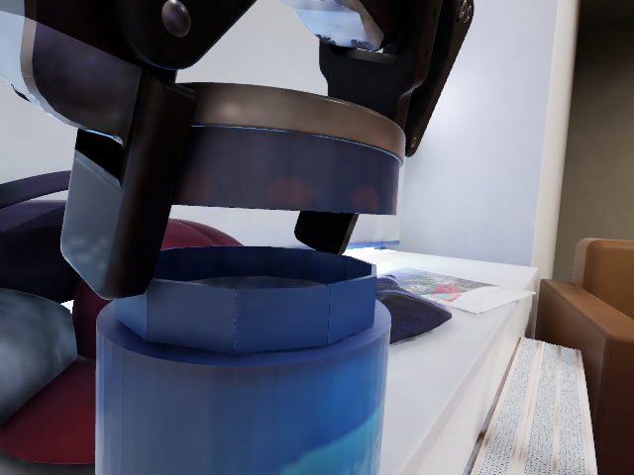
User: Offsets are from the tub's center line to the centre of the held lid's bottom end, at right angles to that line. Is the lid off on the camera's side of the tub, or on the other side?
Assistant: the other side
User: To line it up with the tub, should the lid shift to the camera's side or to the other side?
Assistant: the camera's side
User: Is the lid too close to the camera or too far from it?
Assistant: Too far
